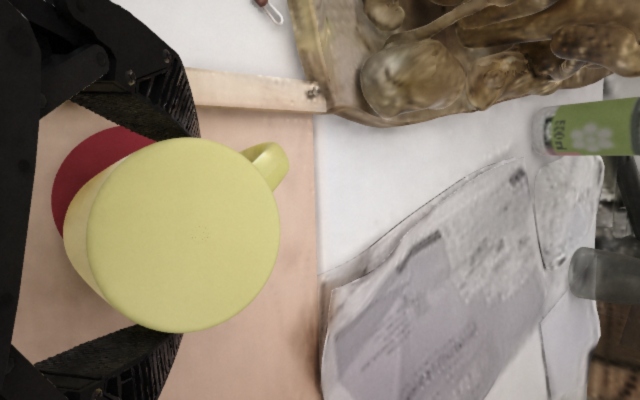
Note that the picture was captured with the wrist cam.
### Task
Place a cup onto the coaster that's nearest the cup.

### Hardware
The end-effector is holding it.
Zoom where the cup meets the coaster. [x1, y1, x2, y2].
[10, 60, 350, 400]
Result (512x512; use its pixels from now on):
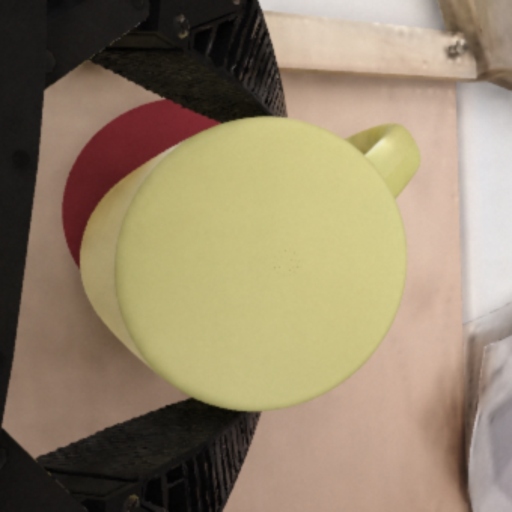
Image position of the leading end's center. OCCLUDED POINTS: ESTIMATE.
[197, 255]
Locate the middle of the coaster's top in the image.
[199, 211]
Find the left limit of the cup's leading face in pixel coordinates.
[79, 266]
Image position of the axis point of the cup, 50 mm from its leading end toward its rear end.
[235, 259]
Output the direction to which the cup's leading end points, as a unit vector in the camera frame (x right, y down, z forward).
[-0.62, 0.03, 0.79]
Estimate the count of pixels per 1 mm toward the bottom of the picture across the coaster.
2.4
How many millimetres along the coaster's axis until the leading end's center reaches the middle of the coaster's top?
Hard to tell from nearly end-on: roughly 0 to 11 mm. A look from the side would settle it.
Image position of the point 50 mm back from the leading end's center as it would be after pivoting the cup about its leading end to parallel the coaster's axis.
[229, 277]
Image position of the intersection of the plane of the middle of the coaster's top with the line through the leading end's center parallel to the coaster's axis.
[193, 252]
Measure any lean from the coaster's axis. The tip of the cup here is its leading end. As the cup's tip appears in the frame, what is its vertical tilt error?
Tip tilted down
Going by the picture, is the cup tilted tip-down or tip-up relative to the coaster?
tip-down
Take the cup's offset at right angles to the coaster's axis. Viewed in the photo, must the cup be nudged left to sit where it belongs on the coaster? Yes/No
No
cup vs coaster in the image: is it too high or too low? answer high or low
low
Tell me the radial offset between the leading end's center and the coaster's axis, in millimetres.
16.9 mm
